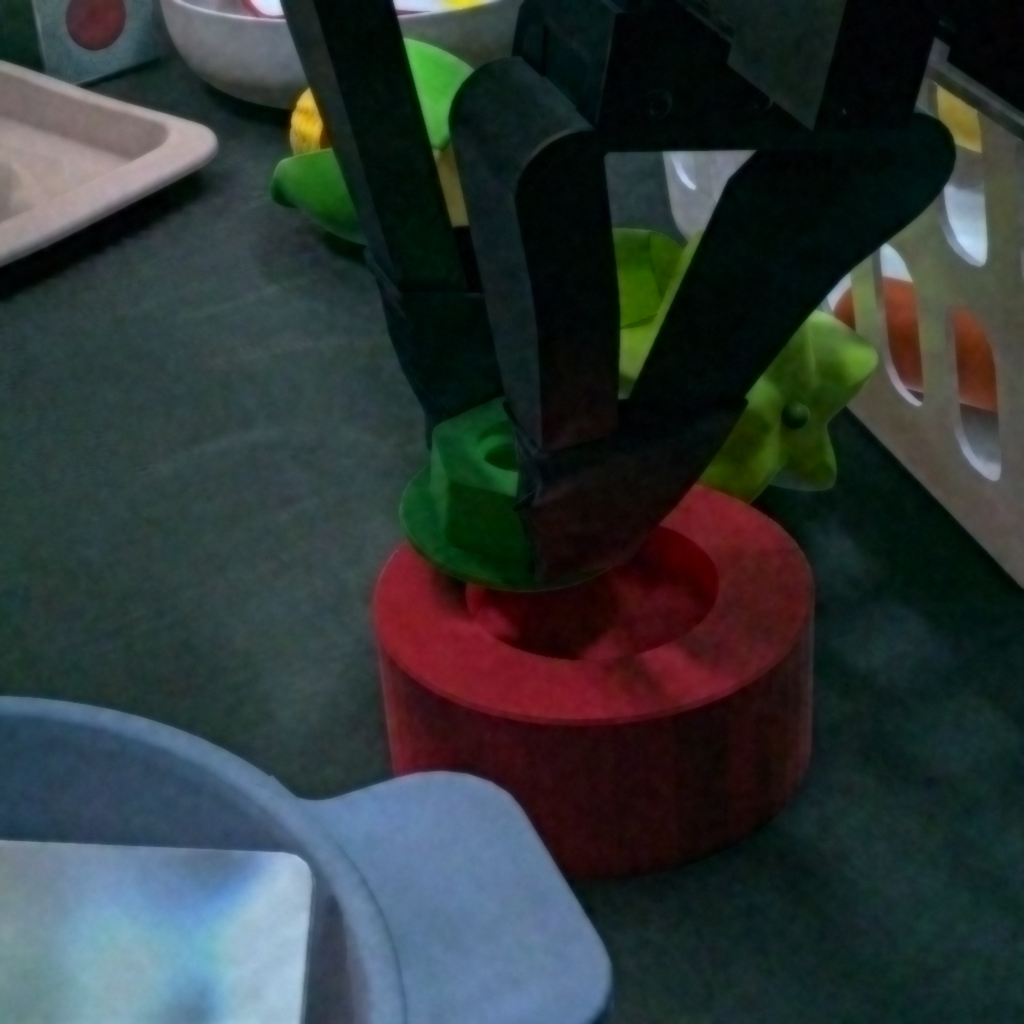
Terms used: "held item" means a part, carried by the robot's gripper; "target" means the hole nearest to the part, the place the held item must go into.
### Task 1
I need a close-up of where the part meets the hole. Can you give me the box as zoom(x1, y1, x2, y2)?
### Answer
zoom(290, 220, 880, 810)
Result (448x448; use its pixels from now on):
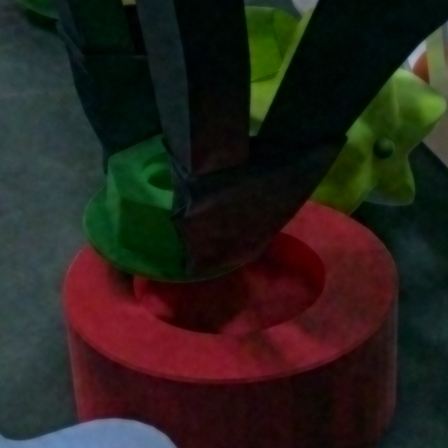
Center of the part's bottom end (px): (173, 228)
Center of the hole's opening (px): (229, 276)
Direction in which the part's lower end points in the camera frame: [-0.05, 0.80, 0.59]
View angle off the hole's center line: 56°
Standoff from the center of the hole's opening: 0.46 cm
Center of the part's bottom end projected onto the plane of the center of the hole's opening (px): (174, 248)
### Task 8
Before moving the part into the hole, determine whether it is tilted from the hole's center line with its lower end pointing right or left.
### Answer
Left
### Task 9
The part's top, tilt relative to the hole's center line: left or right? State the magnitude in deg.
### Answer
6° right
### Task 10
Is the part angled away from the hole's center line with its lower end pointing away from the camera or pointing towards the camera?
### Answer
Away
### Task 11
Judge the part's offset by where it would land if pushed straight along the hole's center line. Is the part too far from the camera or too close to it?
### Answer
Too far from the camera, by 10.8 mm.
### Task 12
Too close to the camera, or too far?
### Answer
Too far.
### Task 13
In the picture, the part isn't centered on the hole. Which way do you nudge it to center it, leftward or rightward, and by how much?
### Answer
Rightward, 9.9 mm
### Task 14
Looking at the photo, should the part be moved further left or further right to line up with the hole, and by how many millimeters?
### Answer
Further right, 9.9 mm
